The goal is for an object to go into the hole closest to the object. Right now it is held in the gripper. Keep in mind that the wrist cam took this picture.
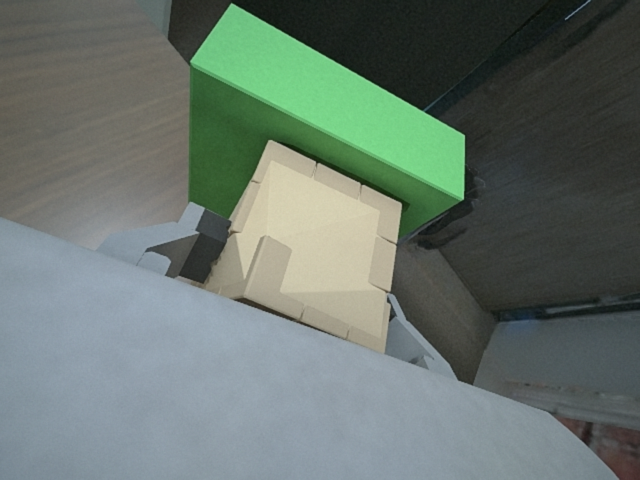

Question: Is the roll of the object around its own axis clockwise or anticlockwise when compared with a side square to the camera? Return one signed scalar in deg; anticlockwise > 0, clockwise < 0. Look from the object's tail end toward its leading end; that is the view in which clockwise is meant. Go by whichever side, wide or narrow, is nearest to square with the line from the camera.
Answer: -13.2
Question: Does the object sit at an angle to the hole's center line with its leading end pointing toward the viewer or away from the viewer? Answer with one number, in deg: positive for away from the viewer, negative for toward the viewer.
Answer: -0.6
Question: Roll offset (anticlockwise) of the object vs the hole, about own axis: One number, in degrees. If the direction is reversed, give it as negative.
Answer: -1.2
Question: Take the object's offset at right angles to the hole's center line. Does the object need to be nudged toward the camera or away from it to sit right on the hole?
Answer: Away from it
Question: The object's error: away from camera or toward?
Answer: Toward the camera.
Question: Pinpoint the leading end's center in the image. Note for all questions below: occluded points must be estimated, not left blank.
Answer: (312, 205)
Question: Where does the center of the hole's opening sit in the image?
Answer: (319, 208)
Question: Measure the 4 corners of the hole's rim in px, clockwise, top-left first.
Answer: (274, 136), (416, 204), (348, 253), (245, 211)
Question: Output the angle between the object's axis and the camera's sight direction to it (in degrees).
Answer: 57.5
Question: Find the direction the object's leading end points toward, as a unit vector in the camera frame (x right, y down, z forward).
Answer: [0.23, -0.86, 0.45]
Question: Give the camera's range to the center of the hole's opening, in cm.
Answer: 14.0 cm
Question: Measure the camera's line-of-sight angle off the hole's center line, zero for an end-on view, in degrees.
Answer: 57.0
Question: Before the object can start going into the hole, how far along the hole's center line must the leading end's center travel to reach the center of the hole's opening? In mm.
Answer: 2.8 mm
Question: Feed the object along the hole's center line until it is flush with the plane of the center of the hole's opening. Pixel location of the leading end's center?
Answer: (314, 200)
